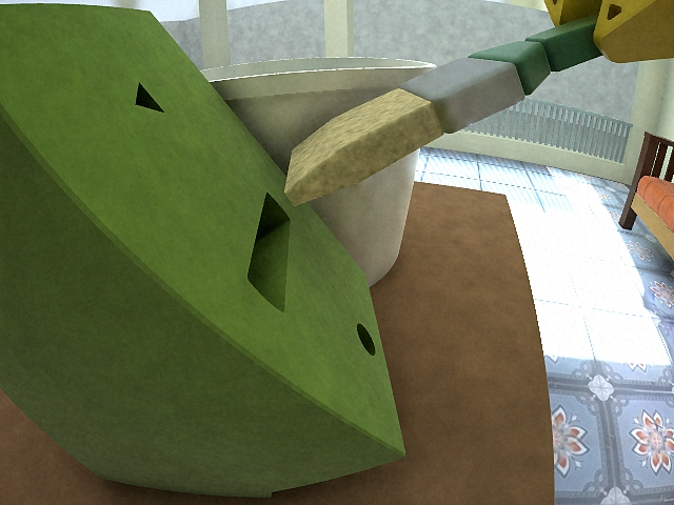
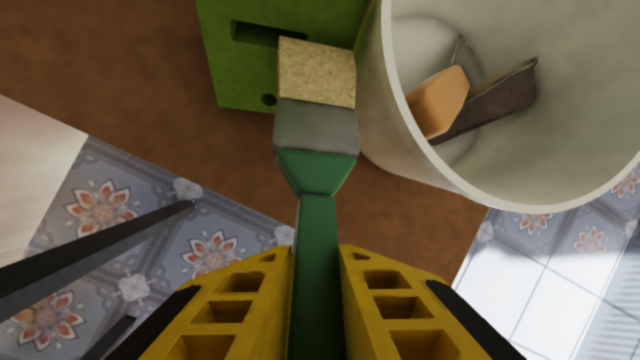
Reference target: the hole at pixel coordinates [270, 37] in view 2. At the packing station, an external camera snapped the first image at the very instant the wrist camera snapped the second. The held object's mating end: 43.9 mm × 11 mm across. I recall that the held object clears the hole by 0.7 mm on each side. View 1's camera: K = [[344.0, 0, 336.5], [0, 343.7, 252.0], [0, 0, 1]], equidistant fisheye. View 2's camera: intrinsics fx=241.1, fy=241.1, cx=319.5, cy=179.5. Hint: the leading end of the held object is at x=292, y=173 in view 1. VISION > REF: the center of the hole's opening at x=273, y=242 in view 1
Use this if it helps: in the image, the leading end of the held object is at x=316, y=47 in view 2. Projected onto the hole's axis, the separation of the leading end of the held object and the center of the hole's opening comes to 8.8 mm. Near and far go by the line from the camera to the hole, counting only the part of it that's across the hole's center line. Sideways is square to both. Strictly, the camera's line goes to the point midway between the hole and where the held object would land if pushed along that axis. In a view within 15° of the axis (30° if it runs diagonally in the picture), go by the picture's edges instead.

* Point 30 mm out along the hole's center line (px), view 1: x=369, y=181
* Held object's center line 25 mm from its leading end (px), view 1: x=360, y=136
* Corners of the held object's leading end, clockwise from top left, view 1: x=291, y=148, x=299, y=160, x=293, y=208, x=283, y=192
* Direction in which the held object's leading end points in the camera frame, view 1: [-0.88, 0.44, 0.21]
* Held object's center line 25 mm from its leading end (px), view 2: x=316, y=78
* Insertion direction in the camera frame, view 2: [-0.01, -0.87, 0.49]
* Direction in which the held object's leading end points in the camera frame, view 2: [0.00, -0.91, 0.41]
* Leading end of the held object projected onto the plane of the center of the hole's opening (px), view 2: x=316, y=38
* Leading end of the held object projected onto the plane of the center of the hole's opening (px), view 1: x=271, y=188
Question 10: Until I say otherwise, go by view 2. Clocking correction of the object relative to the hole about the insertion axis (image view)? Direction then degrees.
CCW 2 deg
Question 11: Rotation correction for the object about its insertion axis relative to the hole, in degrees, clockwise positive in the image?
-2
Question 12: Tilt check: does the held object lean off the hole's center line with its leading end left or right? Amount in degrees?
0°
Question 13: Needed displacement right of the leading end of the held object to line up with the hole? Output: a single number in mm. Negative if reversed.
-28
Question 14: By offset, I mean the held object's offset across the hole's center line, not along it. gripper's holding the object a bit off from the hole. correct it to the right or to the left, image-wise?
to the left
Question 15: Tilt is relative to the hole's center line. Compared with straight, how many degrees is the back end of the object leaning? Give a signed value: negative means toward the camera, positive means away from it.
+5°
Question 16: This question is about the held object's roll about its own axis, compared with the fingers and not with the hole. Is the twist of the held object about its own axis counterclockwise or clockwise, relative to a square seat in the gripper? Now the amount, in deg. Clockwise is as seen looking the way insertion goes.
12° clockwise
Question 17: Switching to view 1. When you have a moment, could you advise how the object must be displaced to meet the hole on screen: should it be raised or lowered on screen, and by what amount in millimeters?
Lowered, 14 mm
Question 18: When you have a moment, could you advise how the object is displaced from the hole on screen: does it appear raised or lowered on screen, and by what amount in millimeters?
Raised, 14 mm
